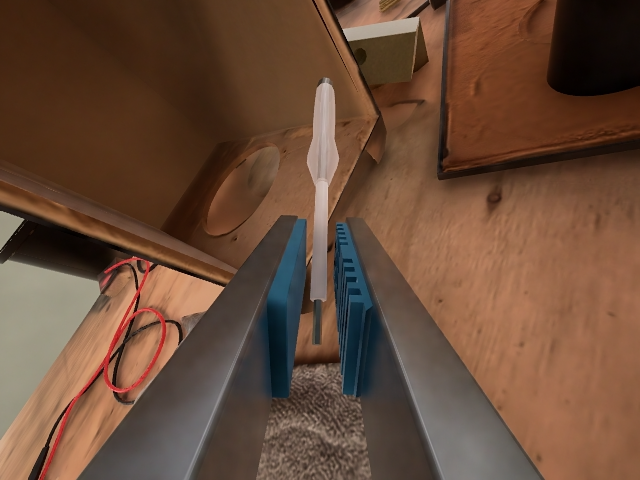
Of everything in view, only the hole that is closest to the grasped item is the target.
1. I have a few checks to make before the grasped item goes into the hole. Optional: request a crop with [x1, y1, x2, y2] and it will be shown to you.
[250, 0, 420, 170]
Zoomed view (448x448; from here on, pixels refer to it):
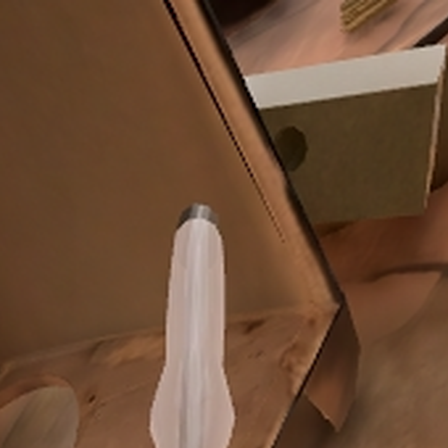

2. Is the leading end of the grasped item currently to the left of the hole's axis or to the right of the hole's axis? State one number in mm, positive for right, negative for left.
-3.4

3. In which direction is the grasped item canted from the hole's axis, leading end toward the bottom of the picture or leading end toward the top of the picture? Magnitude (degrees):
5° up

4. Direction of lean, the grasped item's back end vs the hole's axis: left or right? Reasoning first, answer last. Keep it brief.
Leading end at (198, 225)
50 mm back along its center line: (193, 373)
If it were straight, that would be at (114, 341)
The difference has a component of 75.2 px right
At about 5.66 px/mm, that's 75.2 / 5.66 = 13.3 mm
Its back end leans asin(13.3 / 50) = 15° that way, so its leading end points left
Answer: right

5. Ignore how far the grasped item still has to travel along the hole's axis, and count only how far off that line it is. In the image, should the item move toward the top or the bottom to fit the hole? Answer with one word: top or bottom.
bottom

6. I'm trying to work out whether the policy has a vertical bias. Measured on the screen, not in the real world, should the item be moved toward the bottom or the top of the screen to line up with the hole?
Bottom
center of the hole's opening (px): (288, 149)
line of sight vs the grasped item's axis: 25°
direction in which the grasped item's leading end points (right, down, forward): [0.03, -0.85, 0.53]
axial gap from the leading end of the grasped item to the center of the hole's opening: 86.8 mm
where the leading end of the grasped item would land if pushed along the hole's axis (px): (281, 109)
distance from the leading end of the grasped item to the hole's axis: 10.0 mm
